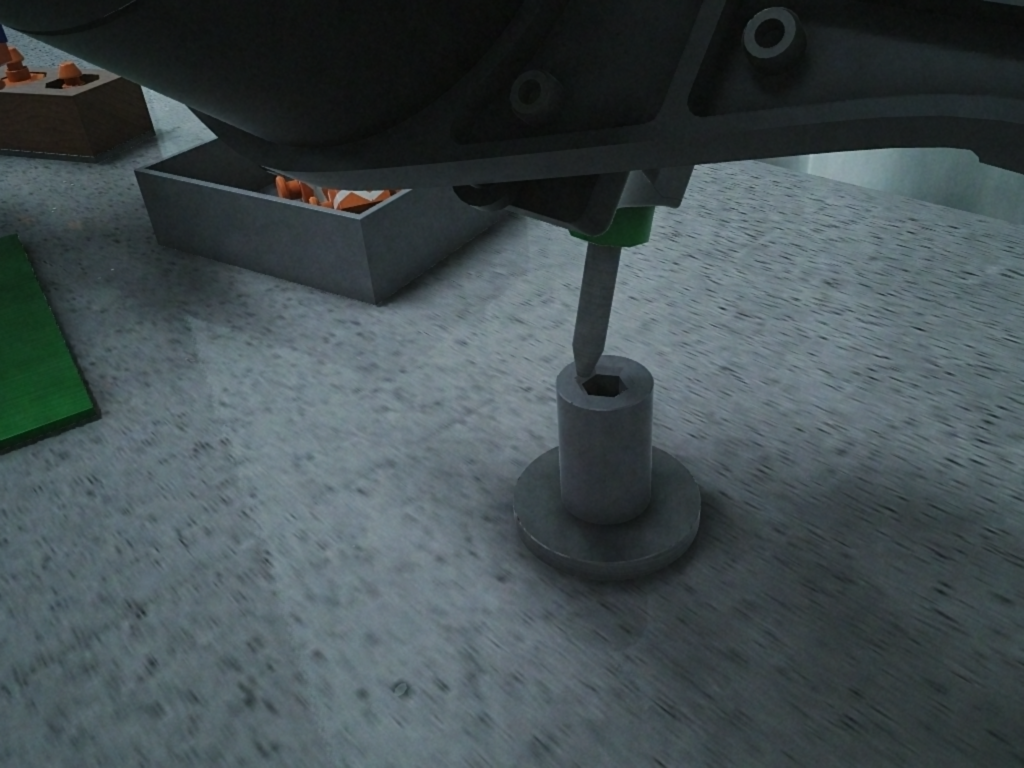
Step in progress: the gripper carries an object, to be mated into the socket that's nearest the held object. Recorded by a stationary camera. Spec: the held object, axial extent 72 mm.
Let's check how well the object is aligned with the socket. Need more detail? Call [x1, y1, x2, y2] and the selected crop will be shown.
[430, 250, 670, 490]
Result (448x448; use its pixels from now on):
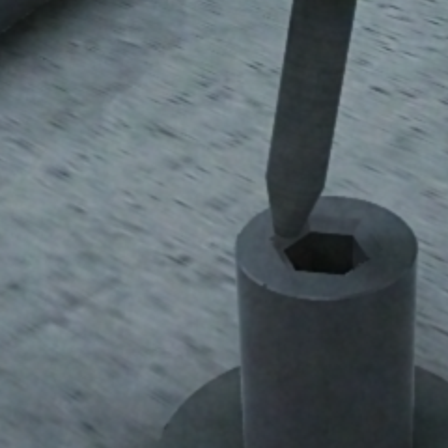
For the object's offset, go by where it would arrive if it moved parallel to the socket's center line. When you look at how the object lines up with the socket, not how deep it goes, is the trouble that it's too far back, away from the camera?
No
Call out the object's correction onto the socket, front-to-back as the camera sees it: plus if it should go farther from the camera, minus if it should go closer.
+2.8 mm
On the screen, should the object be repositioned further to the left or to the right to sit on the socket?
It should be repositioned further to the right.
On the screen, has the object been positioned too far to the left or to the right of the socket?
It has been positioned too far to the left.
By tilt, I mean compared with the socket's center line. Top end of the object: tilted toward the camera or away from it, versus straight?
Away
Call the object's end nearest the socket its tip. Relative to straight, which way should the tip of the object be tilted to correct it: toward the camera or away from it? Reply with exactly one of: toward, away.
away
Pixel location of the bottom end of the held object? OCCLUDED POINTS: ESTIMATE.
(286,234)
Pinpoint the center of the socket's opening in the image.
(325,244)
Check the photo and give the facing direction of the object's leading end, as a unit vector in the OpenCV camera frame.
[-0.11, 0.89, 0.44]
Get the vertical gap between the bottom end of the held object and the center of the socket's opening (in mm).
3.5
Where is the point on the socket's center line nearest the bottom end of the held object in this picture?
(325,220)
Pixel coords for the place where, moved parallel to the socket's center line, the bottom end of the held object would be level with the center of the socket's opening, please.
(286,258)
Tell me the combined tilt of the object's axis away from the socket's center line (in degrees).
13
